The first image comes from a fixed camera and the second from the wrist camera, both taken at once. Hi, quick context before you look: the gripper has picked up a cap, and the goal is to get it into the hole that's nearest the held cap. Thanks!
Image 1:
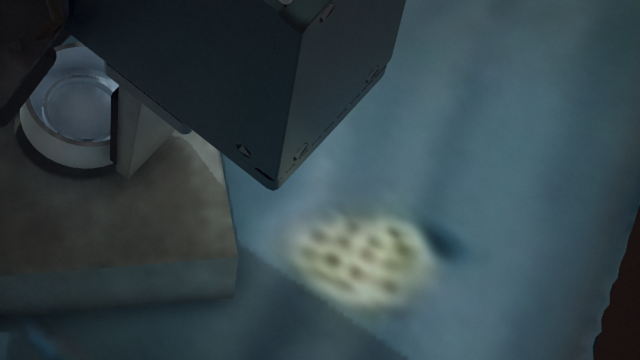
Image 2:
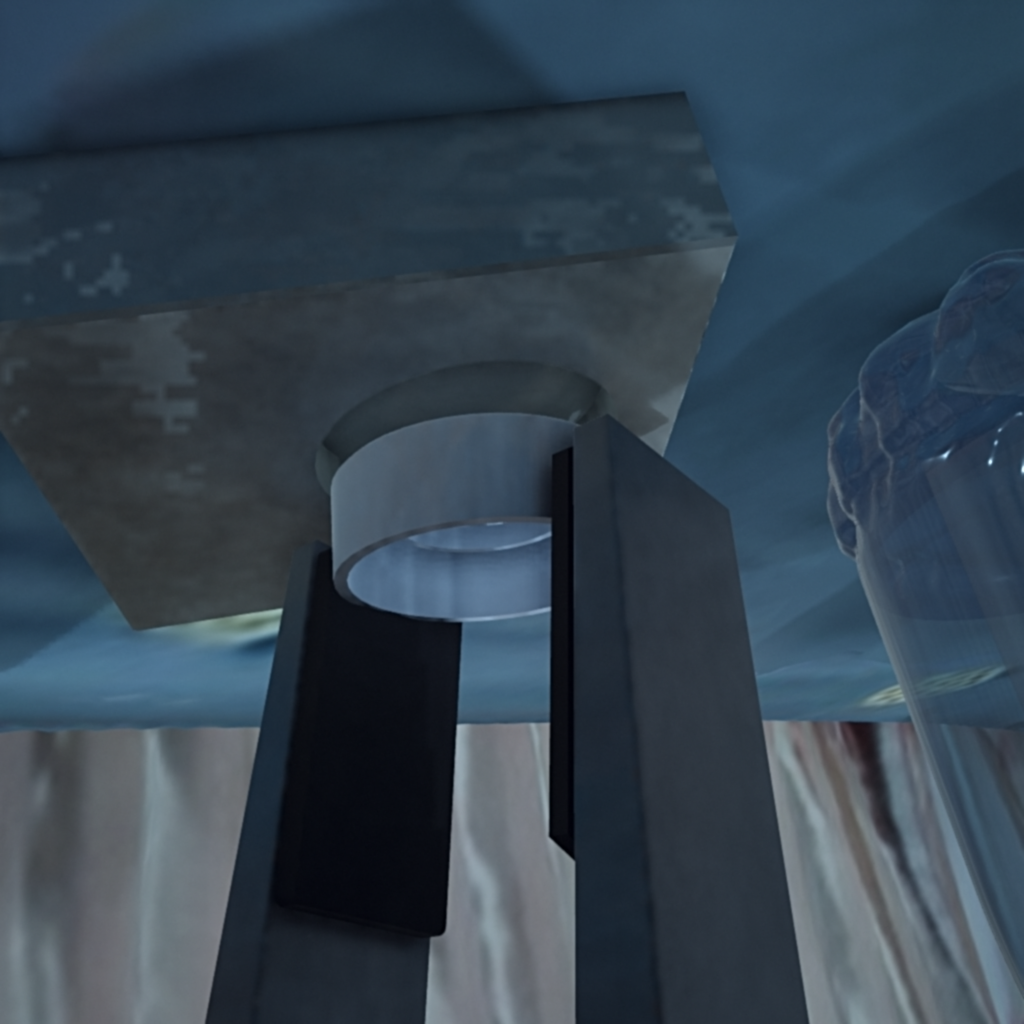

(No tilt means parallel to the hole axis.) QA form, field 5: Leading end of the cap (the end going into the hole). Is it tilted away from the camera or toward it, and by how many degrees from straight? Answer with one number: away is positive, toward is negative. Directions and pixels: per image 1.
5°
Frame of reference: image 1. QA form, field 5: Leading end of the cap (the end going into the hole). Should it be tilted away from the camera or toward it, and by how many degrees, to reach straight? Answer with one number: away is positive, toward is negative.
-5°
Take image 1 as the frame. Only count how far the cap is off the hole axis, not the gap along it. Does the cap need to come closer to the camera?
Yes.
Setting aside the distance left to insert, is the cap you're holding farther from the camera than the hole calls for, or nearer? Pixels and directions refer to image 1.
Farther
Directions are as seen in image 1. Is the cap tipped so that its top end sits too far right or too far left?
right
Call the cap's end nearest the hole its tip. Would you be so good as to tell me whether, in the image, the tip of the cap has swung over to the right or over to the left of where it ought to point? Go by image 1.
It has swung 6° over to the left.
